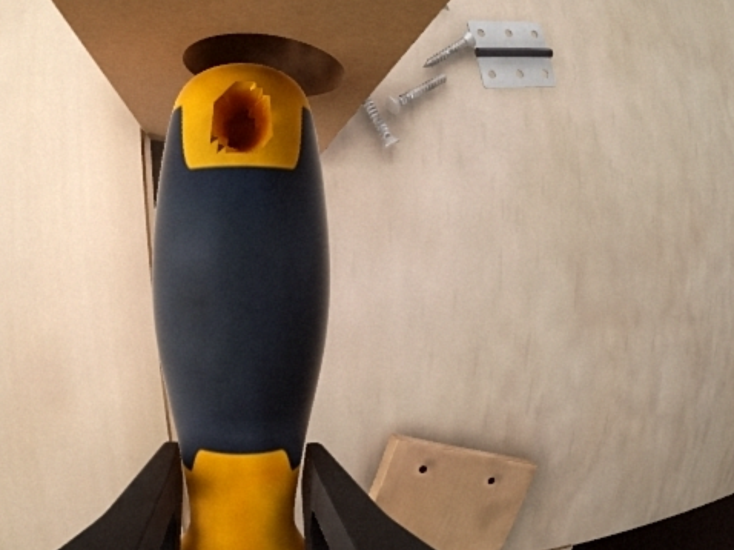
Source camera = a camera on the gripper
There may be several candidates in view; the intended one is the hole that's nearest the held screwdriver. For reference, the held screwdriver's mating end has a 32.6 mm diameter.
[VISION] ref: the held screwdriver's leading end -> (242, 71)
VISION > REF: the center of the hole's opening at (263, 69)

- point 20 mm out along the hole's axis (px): (251, 163)
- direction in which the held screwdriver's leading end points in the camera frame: [0.00, -1.00, -0.03]

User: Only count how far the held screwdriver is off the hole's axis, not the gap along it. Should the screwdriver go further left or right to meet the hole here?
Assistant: right

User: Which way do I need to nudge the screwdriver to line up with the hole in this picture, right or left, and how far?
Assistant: Right, 4 mm
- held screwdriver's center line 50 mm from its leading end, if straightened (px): (211, 319)

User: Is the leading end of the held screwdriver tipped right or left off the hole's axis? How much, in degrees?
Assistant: left, 6.5 degrees
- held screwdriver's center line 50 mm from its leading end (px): (240, 321)
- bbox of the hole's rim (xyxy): [182, 33, 345, 97]
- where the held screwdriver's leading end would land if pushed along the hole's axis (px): (243, 67)
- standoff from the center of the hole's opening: 1 mm
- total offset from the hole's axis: 4 mm
